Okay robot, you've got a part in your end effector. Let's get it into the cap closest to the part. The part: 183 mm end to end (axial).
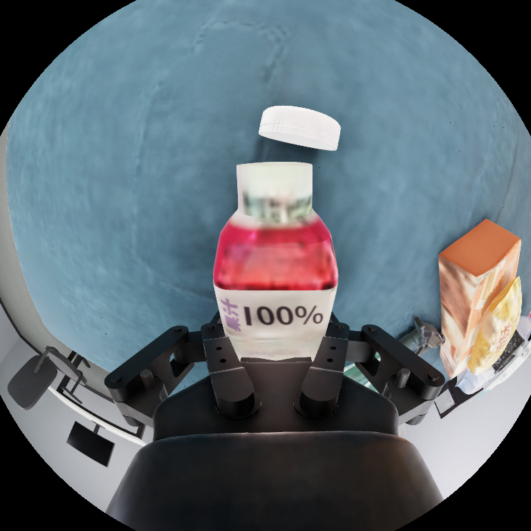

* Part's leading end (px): [274, 162]
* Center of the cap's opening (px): [297, 140]
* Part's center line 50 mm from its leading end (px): [275, 259]
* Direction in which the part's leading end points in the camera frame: [-0.02, -0.84, -0.54]
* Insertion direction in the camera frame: [0.18, -0.86, -0.49]
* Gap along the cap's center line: 13.9 mm
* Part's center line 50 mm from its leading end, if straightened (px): [255, 261]
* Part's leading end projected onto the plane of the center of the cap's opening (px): [280, 133]

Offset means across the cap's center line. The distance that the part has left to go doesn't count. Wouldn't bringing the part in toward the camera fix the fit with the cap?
No

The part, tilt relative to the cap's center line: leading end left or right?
Left

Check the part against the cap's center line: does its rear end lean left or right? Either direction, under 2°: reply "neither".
Right

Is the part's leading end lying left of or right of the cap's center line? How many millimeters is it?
Left, 8.6 mm

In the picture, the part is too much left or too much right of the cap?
Too much left

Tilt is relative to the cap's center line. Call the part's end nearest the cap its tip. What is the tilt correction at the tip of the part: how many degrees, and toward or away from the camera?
4° away from the camera

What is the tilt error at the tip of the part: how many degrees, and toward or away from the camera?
4° toward the camera
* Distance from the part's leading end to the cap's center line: 15.7 mm
